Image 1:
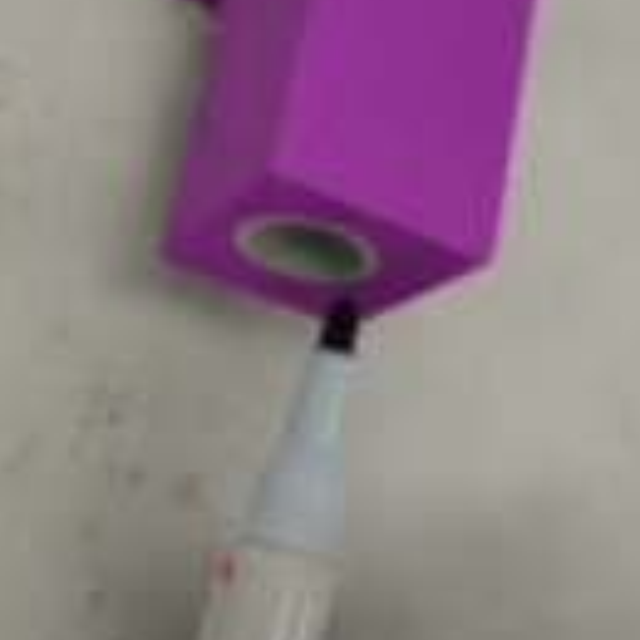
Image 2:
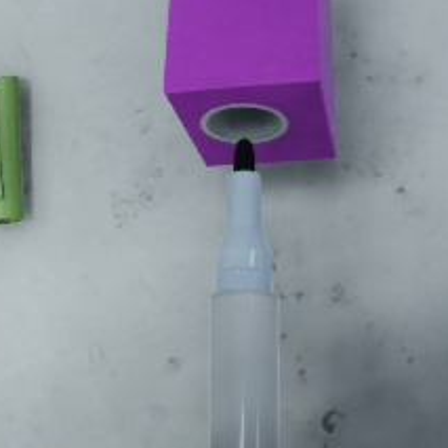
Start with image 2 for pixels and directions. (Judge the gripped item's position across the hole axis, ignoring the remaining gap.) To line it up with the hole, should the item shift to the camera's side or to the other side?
the other side
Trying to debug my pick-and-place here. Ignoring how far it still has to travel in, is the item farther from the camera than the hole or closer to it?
Closer
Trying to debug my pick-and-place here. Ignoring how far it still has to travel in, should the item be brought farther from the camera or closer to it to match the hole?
Farther
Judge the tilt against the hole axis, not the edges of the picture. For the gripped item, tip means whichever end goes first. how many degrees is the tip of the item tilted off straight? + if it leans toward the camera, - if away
+6°
